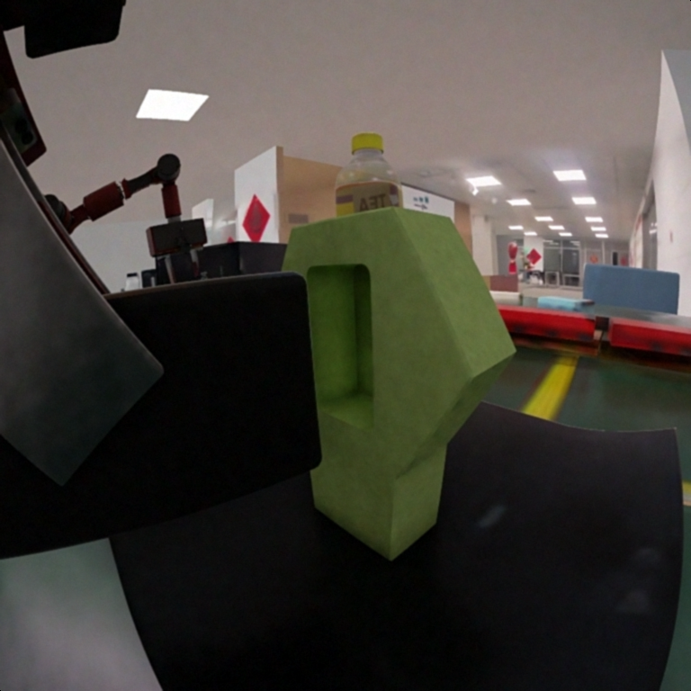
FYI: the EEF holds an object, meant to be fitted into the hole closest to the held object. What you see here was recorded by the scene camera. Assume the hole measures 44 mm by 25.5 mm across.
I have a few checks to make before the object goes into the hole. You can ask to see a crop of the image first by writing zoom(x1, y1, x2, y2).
zoom(40, 150, 400, 510)
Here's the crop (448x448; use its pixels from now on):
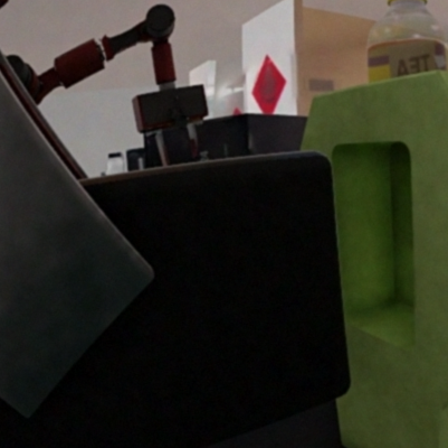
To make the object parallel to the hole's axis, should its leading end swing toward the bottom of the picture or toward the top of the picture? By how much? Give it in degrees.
up, 1.2 degrees
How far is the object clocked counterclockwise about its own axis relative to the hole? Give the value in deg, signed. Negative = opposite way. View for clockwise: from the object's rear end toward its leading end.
0.8
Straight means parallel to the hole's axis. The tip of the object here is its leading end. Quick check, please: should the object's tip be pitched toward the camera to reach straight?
No
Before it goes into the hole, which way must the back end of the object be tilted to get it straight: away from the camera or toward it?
The back end must be tilted 4.9° toward the camera.
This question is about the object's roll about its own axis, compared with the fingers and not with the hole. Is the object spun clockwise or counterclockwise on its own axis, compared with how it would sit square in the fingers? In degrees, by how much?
clockwise, 0.3 degrees
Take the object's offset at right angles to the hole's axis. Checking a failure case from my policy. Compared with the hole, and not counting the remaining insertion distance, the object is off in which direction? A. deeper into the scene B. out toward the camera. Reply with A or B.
B
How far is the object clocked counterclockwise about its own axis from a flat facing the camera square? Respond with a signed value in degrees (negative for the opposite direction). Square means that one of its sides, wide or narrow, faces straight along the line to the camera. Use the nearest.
-17.7
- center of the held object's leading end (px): [313, 269]
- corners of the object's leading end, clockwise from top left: [277, 156], [337, 151], [357, 393], [299, 348]
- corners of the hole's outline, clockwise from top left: [330, 144], [409, 140], [415, 354], [342, 321]
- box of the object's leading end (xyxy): [277, 151, 357, 393]
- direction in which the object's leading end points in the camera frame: [0.80, -0.18, 0.57]
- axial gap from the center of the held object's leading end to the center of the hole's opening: 18.1 mm
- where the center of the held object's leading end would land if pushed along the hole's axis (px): [386, 249]
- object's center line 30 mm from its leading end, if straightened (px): [152, 311]
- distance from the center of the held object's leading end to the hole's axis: 4.9 mm
